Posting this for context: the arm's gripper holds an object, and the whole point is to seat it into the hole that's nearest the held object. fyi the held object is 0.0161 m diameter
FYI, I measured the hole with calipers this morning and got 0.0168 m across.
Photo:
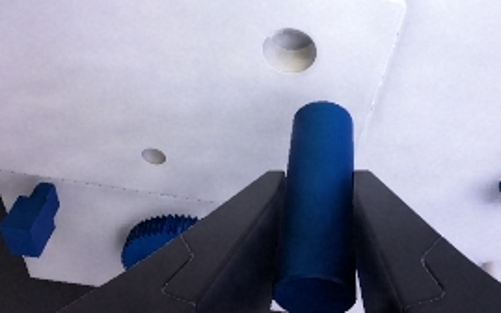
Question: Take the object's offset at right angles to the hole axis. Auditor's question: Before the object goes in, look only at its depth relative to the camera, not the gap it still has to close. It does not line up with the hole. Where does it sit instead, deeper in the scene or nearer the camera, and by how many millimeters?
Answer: Deeper in the scene, 2 mm

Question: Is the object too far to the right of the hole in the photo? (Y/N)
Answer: Y

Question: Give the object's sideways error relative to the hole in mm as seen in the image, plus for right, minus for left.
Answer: +11 mm

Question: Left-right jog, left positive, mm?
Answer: 11 mm
